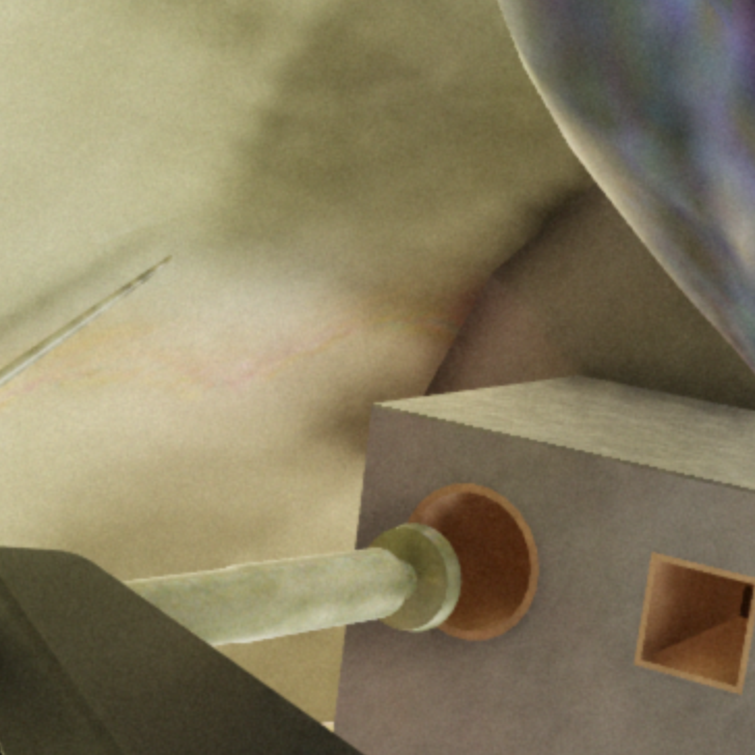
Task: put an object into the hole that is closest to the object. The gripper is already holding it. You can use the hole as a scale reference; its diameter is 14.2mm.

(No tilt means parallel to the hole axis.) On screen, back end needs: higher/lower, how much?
Lower, 4°
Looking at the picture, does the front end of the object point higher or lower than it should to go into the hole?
lower
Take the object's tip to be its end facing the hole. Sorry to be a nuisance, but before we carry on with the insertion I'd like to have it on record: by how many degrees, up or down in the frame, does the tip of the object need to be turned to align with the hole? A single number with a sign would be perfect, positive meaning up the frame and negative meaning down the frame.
+4°
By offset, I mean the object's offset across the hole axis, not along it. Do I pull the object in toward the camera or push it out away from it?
Pull it in toward the camera, 2.2 mm.
